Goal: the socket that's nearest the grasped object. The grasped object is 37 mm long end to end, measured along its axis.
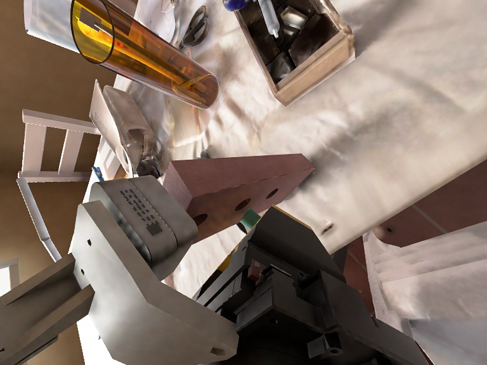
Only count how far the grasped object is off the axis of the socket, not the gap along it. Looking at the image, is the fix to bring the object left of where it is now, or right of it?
The fix is to bring it right.

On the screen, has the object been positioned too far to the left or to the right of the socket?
It has been positioned too far to the left.

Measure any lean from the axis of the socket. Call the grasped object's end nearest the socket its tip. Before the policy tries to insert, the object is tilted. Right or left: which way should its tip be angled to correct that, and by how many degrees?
Right, 14 degrees

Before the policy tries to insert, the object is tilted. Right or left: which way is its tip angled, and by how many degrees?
Left, 14 degrees

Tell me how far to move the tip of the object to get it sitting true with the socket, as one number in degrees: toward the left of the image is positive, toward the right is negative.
-14°

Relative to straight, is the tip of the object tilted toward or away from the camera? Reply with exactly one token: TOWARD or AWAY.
TOWARD

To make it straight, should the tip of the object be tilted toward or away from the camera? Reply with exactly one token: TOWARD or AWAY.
AWAY

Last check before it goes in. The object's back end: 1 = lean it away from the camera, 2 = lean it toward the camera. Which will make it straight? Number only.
2
